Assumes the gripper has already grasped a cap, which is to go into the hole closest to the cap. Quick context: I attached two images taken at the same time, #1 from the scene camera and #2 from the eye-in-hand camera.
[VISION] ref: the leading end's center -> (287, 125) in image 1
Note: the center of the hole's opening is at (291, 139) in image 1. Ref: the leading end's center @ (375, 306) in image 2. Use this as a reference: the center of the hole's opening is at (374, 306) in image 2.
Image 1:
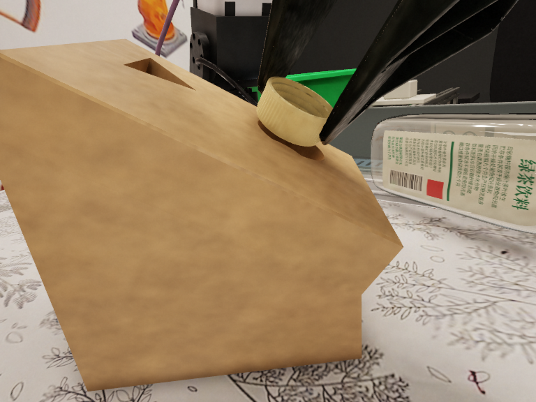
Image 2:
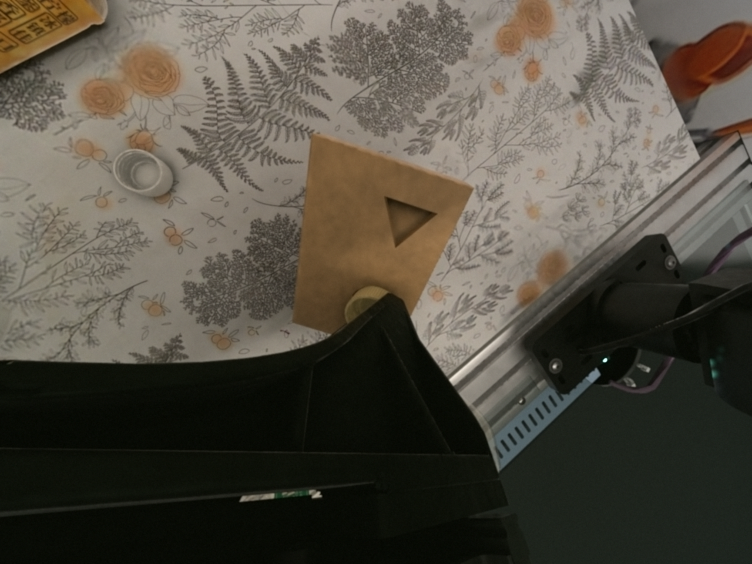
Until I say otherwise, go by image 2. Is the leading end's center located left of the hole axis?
No
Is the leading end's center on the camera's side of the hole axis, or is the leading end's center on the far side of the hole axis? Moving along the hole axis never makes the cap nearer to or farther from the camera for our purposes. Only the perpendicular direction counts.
Camera's side
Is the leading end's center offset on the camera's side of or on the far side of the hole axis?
Camera's side
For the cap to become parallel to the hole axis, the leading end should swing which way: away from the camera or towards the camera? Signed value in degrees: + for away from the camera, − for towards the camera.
-2.5
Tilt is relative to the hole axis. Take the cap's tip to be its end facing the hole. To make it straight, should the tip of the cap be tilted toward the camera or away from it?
The tip should be tilted 2.5° toward the camera.
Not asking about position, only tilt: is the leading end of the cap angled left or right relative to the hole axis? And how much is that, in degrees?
Right, 9.7°
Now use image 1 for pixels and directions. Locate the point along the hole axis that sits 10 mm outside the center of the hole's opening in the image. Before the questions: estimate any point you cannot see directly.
(303, 118)
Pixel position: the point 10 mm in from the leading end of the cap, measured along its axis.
(298, 105)
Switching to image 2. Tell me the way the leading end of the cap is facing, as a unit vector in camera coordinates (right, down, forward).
[0.28, -0.44, 0.85]
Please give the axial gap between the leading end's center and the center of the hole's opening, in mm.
4.0 mm
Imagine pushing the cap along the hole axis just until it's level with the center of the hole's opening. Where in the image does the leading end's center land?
(376, 302)
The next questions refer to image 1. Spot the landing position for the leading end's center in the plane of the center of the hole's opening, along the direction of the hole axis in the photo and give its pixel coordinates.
(282, 134)
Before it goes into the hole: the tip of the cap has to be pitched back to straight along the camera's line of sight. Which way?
Toward the lens
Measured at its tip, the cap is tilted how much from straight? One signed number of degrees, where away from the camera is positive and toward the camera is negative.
+10.0°
